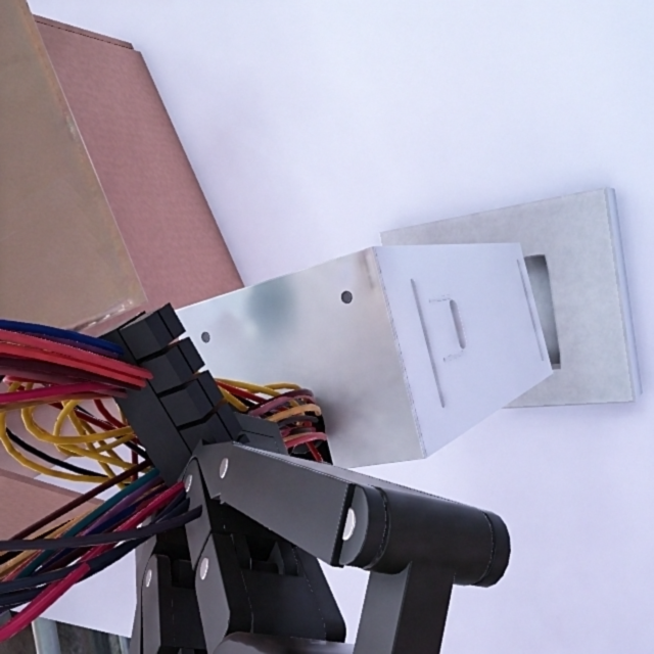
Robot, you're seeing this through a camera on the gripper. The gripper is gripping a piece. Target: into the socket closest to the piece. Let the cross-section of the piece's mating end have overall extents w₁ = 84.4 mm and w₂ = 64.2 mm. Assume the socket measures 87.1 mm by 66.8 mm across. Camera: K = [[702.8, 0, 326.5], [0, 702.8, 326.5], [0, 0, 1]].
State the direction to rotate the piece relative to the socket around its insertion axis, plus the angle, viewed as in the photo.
clockwise, 6°
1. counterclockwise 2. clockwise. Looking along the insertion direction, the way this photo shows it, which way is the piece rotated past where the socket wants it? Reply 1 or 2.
1
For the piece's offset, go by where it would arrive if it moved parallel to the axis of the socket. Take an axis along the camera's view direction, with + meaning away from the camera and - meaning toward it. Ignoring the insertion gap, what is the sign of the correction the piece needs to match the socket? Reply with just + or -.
+
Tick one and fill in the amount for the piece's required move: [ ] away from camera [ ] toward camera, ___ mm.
Away from camera, 13.3 mm
